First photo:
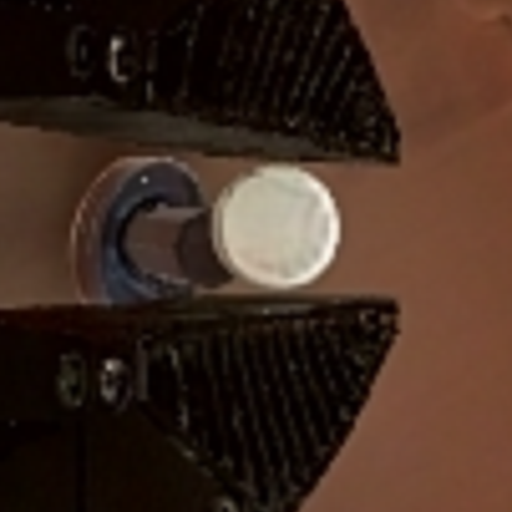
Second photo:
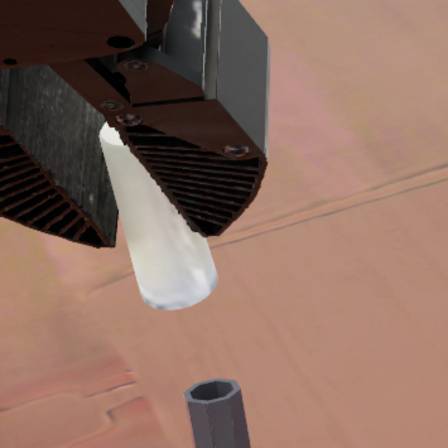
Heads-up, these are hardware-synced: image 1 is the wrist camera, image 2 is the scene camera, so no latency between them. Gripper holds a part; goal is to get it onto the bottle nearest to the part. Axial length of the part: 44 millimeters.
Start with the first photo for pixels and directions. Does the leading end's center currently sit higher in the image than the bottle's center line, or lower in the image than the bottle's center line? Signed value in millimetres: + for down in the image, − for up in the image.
-3.9

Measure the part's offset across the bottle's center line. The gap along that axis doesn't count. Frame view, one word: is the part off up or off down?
up

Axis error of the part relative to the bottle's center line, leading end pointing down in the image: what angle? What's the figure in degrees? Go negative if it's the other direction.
0.8

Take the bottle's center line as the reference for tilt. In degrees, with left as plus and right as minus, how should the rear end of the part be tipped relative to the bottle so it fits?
-14.9°

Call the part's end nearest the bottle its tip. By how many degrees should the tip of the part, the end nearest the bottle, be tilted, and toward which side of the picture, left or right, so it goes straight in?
14.9° to the left

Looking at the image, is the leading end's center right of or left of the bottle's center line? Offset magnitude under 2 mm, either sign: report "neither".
right

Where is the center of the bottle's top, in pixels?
(211, 249)

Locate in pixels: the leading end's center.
(268, 228)

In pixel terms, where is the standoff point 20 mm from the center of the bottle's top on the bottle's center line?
(244, 253)

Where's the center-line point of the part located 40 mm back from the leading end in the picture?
(277, 228)

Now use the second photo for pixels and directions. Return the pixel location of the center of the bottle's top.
(211, 390)

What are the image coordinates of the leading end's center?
(179, 285)

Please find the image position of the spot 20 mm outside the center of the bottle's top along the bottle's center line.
(197, 309)

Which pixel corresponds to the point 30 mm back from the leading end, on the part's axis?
(147, 176)

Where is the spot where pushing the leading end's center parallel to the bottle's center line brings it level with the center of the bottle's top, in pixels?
(197, 386)

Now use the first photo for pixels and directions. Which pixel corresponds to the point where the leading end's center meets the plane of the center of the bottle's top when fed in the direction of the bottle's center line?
(226, 225)

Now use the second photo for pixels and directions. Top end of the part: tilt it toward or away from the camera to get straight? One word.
away

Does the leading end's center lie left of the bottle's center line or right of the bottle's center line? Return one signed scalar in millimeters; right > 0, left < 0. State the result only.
-3.0

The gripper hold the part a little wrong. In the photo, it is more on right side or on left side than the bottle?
Left side

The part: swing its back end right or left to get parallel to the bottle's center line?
right
